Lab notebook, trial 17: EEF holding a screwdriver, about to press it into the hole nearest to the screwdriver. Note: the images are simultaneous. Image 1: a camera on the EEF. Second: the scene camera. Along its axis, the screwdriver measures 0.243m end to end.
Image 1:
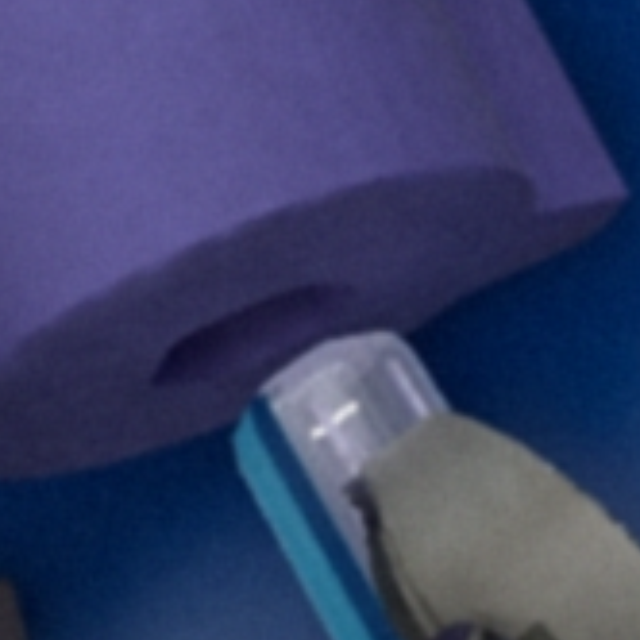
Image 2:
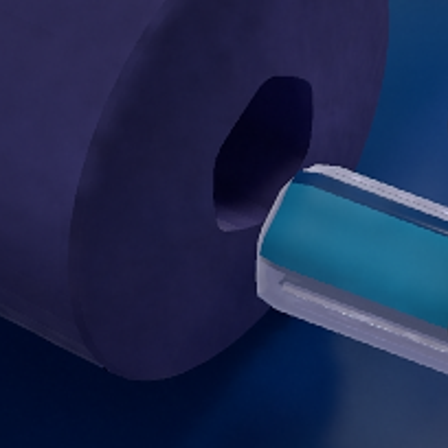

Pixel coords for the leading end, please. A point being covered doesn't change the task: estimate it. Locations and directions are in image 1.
x=305, y=371
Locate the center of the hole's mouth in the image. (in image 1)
x=255, y=335
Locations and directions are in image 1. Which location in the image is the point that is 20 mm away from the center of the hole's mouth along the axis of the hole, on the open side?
x=323, y=510
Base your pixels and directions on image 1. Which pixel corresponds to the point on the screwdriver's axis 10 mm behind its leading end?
x=349, y=446
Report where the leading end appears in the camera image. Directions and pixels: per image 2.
x=277, y=225
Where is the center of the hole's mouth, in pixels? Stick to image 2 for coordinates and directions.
x=266, y=154
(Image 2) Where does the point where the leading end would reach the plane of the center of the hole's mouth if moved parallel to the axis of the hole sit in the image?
x=255, y=215
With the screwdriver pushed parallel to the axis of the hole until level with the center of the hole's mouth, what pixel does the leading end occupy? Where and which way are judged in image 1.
x=294, y=341
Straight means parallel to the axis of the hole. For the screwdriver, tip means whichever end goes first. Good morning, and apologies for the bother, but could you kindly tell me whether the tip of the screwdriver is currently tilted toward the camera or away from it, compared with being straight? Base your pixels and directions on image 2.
Toward
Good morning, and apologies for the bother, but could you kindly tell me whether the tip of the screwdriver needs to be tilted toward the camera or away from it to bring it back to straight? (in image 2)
Away
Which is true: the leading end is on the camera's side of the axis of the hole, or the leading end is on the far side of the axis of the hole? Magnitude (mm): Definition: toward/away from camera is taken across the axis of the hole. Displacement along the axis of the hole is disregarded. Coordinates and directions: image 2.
5 mm to the far side
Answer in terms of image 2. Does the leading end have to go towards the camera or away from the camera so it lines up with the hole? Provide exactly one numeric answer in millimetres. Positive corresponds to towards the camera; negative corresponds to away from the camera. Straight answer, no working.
5
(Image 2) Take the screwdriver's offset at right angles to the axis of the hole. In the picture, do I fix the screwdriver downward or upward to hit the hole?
Fix it upward in the picture.
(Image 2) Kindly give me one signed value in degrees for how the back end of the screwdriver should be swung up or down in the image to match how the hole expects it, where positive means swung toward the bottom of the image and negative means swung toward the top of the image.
+4°
